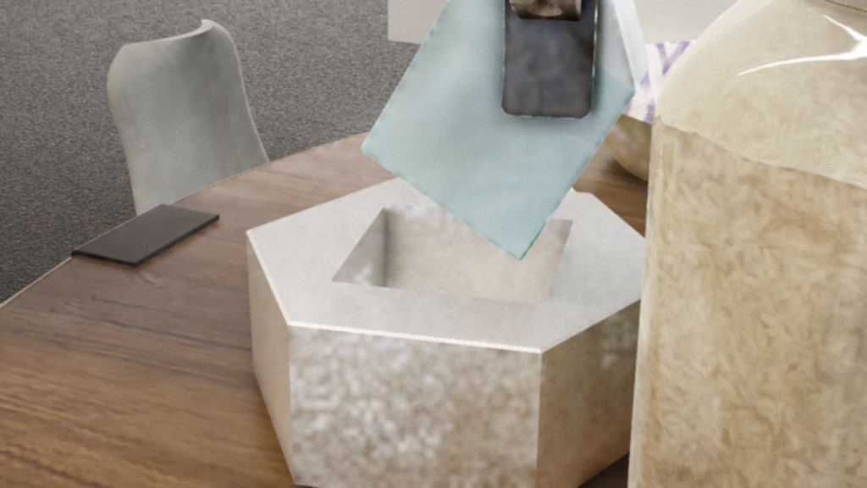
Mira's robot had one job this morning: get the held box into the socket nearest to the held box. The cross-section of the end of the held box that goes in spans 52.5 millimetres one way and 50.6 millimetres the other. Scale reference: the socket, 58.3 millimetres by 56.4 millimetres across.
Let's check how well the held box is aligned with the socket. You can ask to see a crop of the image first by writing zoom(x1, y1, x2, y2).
zoom(190, 0, 650, 460)
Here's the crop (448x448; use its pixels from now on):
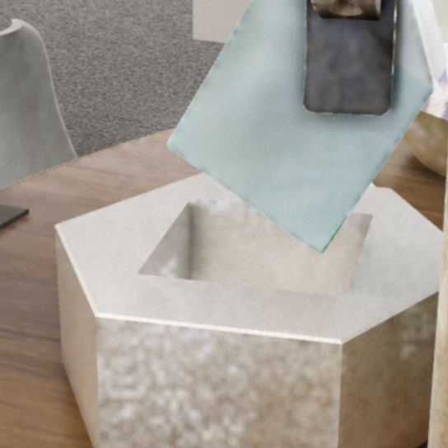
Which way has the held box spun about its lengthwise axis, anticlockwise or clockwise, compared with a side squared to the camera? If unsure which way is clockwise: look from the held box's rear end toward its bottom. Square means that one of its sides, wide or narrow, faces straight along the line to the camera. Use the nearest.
Clockwise
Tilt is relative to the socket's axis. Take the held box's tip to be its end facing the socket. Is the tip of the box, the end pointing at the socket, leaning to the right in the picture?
No
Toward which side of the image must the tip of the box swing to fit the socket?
Right
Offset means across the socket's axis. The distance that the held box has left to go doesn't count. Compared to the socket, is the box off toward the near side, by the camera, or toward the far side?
Toward the far side, 4 mm.
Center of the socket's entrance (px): (261, 242)
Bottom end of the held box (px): (258, 181)
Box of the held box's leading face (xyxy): [159, 115, 344, 258]
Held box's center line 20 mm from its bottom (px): (296, 123)
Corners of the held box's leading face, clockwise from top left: (159, 150), (206, 115), (344, 208), (319, 258)
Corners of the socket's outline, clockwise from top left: (191, 198), (373, 214), (346, 296), (135, 275)
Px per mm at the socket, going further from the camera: 1.4
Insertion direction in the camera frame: [-0.01, 0.92, 0.39]
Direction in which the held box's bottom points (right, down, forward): [-0.52, 0.78, 0.34]
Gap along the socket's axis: 17 mm
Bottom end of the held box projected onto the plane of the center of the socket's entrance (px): (257, 236)
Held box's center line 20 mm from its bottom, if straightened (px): (259, 112)
